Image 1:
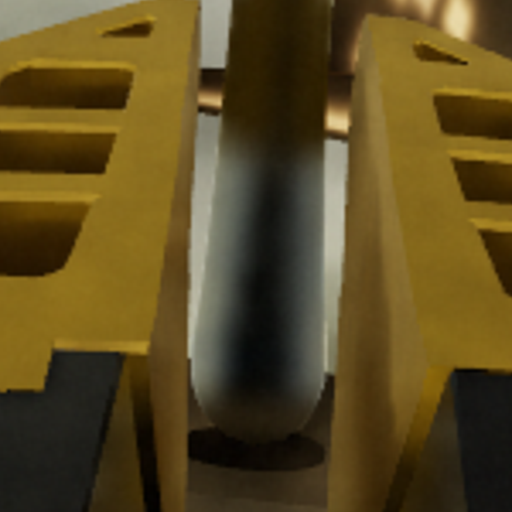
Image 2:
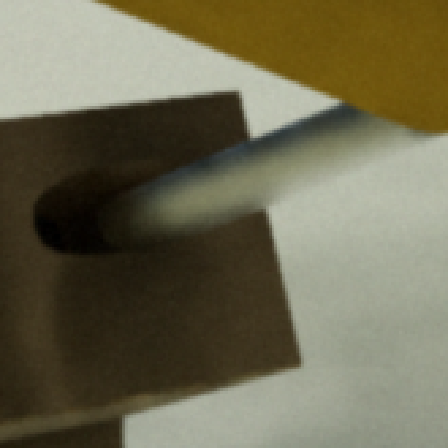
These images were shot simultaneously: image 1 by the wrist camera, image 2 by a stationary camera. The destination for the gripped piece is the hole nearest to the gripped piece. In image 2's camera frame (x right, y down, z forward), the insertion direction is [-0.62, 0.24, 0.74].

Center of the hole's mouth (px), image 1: (252, 448)
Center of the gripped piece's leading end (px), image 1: (254, 433)
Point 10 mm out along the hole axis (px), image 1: (256, 396)
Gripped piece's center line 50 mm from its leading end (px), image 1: (278, 121)
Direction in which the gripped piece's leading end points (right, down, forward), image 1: [-0.12, 0.71, 0.70]
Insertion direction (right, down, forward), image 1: [-0.12, 0.73, 0.67]
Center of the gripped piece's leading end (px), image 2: (136, 224)
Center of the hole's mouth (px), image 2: (124, 206)
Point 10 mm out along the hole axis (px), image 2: (194, 181)
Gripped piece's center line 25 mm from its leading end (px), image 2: (316, 149)
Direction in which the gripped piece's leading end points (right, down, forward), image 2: [-0.61, 0.27, 0.74]
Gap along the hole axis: 1.0 mm
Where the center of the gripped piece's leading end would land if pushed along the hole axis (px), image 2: (129, 227)
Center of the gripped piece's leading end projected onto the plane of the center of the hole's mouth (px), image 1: (253, 438)
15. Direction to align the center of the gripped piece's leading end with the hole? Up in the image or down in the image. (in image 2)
Up
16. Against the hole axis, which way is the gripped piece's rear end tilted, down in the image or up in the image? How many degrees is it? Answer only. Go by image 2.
Up, 2°
